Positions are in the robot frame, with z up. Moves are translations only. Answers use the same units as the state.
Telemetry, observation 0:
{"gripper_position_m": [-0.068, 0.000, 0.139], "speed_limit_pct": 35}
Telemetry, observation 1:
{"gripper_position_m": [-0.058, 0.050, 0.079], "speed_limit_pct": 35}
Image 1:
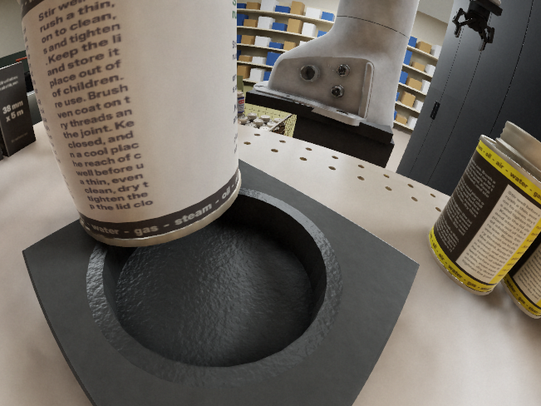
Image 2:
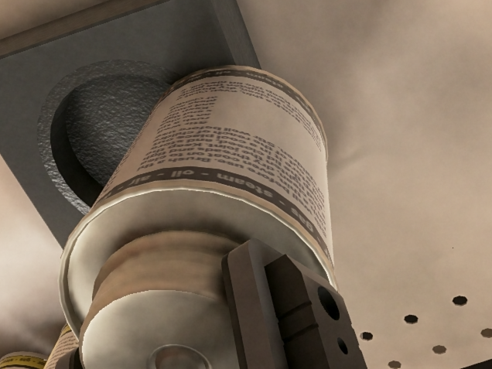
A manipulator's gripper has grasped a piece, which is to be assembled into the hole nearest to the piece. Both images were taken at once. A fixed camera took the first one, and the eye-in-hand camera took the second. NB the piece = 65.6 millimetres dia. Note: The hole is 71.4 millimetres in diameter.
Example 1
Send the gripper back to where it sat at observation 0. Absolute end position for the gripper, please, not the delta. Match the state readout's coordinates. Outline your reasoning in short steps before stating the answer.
Now at [-0.058, 0.050, 0.079]
Move by [-0.010, -0.050, 0.060]
x: -0.058 - 0.010 = -0.068
y: 0.050 - 0.050 = 0.000
z: 0.079 + 0.060 = 0.139
Answer: [-0.068, 0.000, 0.139]
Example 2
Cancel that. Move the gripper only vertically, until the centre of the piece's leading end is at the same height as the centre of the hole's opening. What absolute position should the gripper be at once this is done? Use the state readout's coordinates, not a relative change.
[-0.058, 0.050, 0.074]
